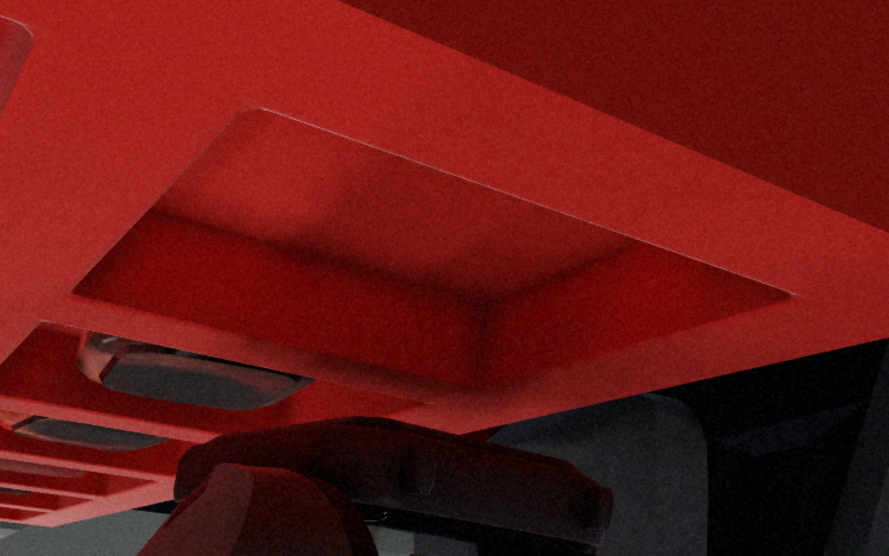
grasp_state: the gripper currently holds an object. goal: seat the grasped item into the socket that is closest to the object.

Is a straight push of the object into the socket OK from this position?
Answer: No. Swing the object's back end 2.3° right, pivoting on its leading end. Shift the object 0.0220 m to the near side. Then push it straight in.
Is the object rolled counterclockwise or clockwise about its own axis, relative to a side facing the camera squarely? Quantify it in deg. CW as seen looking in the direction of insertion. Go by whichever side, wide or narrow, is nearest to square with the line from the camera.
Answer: 31.6° clockwise
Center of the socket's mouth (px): [404, 298]
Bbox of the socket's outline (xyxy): [49, 108, 816, 390]
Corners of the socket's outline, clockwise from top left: [49, 292], [253, 108], [816, 303], [478, 390]
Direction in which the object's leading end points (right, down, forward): [0.12, -0.97, 0.23]
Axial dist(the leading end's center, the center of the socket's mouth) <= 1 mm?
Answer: No
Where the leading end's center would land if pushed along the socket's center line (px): [395, 355]
